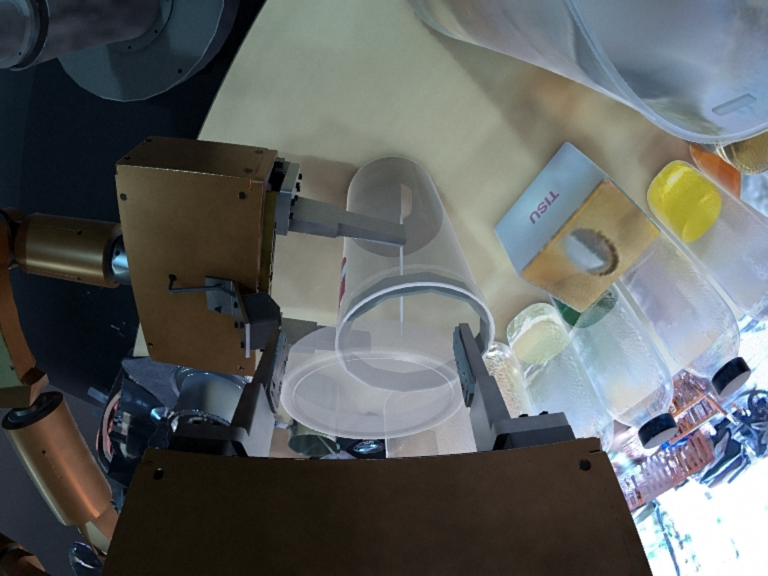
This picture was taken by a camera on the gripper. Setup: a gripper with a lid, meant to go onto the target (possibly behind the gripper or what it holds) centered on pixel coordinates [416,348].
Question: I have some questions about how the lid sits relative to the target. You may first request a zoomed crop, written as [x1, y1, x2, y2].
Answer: [180, 106, 650, 576]
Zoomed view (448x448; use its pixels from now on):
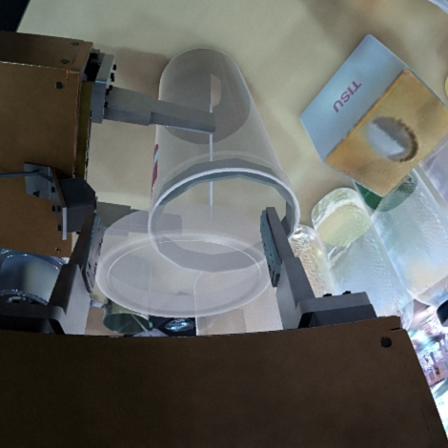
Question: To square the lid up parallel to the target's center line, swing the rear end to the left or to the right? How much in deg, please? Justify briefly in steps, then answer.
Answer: Leading end at (183, 257)
10 mm back along its center line: (184, 273)
If it were straight, that would be at (184, 272)
The difference has a component of 0.5 px to the left
At about 1.81 px/mm, that's 0.5 / 1.81 = 0.3 mm
Its rear end leans asin(0.3 / 10) = 2° that way, so its leading end points to the right
So: 2° right
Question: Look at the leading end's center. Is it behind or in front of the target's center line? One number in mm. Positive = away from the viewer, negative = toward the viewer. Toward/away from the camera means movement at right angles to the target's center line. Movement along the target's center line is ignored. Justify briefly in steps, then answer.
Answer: Leading end at (183, 257), target at (225, 230)
Gap along the axis ≈ 20.8 mm
Pushed straight on, it lands at (182, 230)
Its miss has a component of 4.5 px toward the viewer
Scale that way ≈ 1.08 px/mm
Offset = 4.5 / 1.08 = 4.2 mm
So: -4.2
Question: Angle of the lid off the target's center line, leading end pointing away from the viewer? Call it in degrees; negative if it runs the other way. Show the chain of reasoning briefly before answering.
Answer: Leading end at (183, 257)
10 mm back along its center line: (184, 273)
If it were straight, that would be at (184, 272)
The difference has a component of 1.0 px away from the viewer
At about 1.03 px/mm, that's 1.0 / 1.03 = 1.0 mm
Its rear end leans asin(1.0 / 10) = 6° that way, so its leading end points toward the viewer
So: -6
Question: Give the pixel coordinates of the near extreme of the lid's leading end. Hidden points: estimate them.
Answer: (172, 203)
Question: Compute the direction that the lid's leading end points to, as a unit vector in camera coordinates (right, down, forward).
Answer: [-0.04, -0.71, 0.70]
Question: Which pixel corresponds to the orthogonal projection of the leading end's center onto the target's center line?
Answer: (229, 257)
